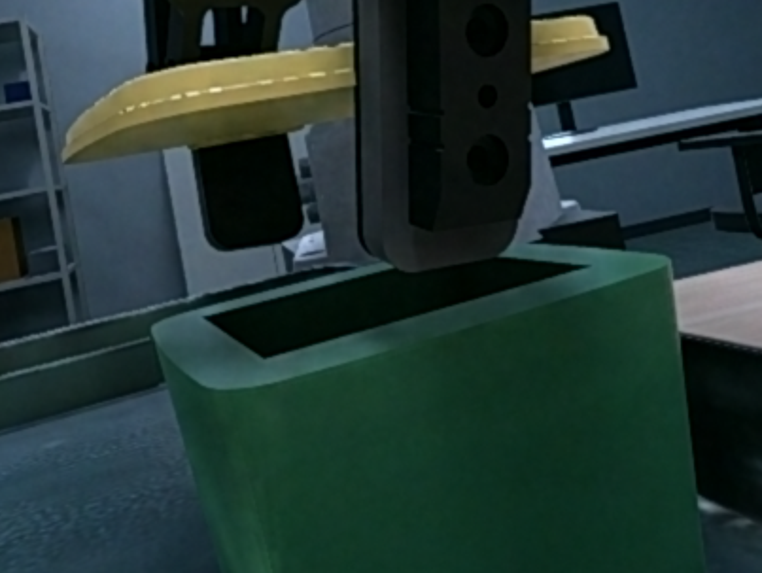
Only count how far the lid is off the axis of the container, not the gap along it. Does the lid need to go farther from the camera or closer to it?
Farther from the camera, by 2.9 mm.
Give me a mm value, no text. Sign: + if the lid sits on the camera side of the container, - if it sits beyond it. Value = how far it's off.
2.9
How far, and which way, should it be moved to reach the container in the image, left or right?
6.2 mm right
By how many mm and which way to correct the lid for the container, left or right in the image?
6.2 mm right
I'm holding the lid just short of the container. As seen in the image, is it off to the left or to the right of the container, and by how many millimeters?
To the left, 6.2 mm
